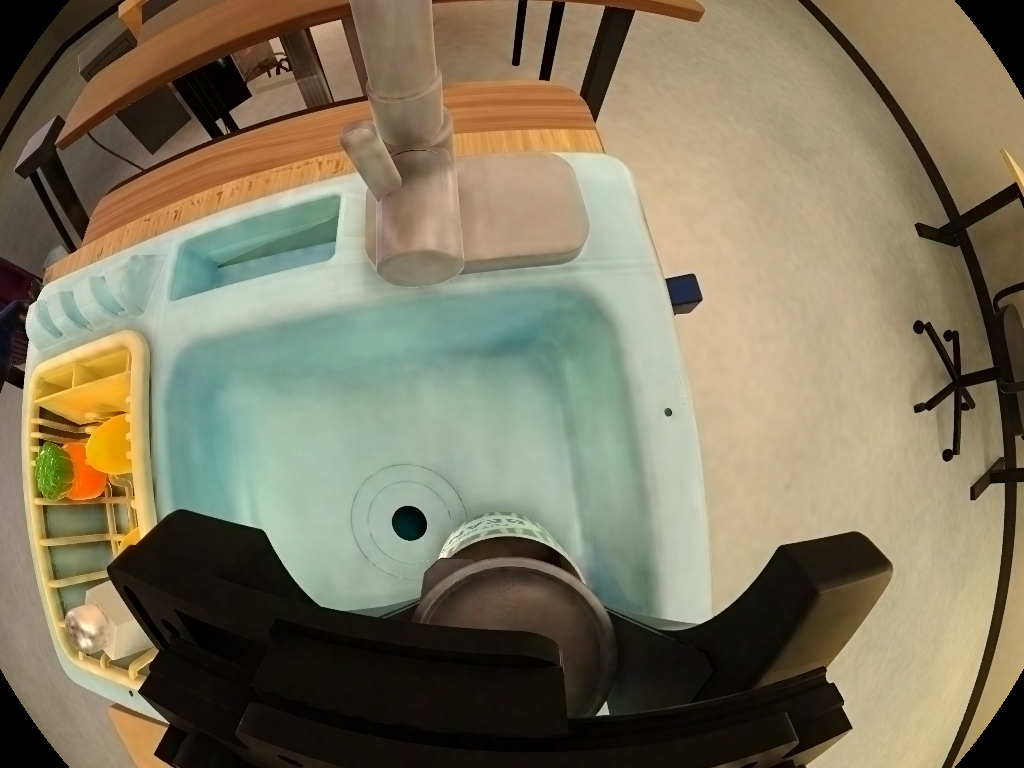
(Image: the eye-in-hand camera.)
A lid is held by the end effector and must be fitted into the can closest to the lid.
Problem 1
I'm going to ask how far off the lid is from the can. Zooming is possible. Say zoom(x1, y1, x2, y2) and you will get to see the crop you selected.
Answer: zoom(290, 408, 650, 768)
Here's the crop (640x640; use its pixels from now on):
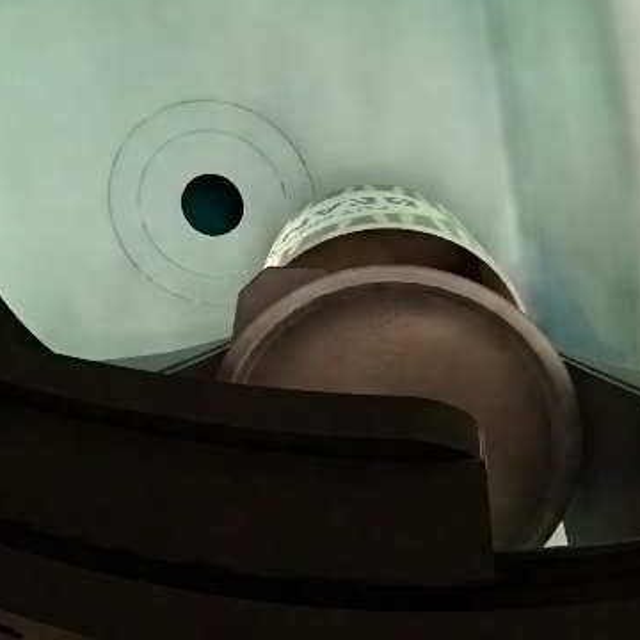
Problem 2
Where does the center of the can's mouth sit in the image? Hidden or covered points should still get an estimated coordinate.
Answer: [386, 362]
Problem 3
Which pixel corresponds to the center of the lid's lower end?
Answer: [392, 439]
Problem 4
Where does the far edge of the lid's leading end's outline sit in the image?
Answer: [416, 580]
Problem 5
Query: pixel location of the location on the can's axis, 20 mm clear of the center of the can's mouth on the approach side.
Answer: [393, 402]
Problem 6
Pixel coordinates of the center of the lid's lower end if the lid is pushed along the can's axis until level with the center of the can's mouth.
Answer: [385, 394]
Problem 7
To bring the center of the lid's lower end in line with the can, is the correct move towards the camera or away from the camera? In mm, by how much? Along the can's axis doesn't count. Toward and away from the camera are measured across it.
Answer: 7.4 mm towards
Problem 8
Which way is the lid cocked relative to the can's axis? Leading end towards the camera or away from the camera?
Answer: Away
